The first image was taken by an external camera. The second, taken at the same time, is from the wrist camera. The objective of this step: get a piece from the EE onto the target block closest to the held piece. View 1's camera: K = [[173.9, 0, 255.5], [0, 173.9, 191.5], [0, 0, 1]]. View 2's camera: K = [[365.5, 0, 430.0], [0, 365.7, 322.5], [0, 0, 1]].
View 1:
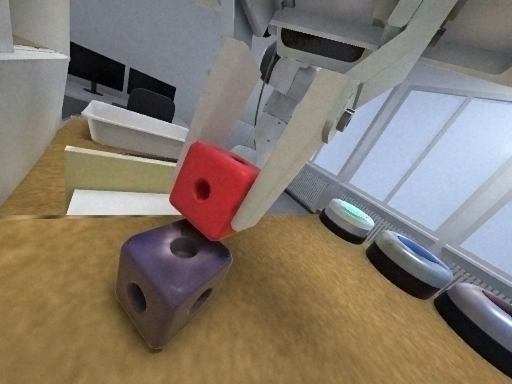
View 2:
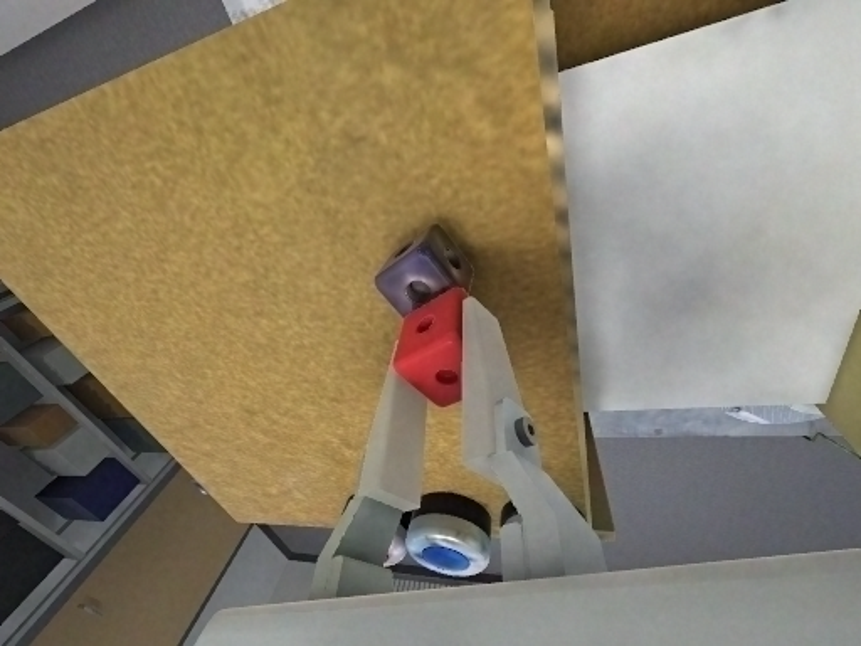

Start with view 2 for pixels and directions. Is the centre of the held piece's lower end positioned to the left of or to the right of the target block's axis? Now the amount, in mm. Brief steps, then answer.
Leading end at [452, 322], target block at [418, 293]
Gap along the axis ≈ 4.7 mm
Pushed straight on, it lands at [453, 317]
Its miss has a component of 42.0 px to the right
Scale that way ≈ 2.14 px/mm
Offset = 42.0 / 2.14 = 19.6 mm
Final answer: 19.6 mm right
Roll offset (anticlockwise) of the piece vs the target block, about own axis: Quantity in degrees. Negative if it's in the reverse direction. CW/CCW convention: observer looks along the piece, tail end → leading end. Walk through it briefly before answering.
Across its leading end, its midline runs from [425, 336] to [481, 306]
Matched to the target block, that would run from [426, 337] to [481, 306]
So it's rolled about 1° clockwise
Final answer: -1
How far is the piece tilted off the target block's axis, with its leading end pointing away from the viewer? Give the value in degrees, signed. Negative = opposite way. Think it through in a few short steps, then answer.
If it were straight, the piece would be seen about 35° from end-on
It's seen about 41° from end-on
Its tail end leans 41 - 35 = 6° away from the viewer, so its leading end points toward the viewer
Final answer: -6
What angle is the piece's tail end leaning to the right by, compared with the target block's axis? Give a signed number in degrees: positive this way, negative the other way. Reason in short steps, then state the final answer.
Leading end at [452, 322]
30 mm back along its center line: [447, 371]
If it were straight, that would be at [440, 364]
The difference has a component of 9.0 px to the right
At about 2.51 px/mm, that's 9.0 / 2.51 = 3.6 mm
Its tail end leans asin(3.6 / 30) = 7° that way, so its leading end points to the left
Final answer: +7
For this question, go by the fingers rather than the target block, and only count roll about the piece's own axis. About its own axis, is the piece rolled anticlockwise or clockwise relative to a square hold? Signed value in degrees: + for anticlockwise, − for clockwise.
-2
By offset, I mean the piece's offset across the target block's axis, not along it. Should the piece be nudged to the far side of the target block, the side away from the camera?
No
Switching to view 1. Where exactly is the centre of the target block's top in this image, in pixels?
[185, 246]
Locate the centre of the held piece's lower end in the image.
[211, 217]
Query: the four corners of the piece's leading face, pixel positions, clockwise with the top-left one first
[165, 202], [210, 198], [249, 229], [211, 245]
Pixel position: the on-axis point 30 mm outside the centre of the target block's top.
[206, 186]
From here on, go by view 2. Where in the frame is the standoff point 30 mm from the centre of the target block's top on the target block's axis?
[400, 330]
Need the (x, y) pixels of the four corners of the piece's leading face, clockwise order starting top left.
[403, 315], [459, 282], [501, 329], [446, 356]
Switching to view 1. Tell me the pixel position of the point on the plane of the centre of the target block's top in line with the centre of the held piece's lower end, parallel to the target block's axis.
[208, 223]
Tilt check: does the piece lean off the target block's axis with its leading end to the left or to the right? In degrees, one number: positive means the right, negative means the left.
-5
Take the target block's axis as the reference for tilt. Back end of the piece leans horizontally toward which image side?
Right
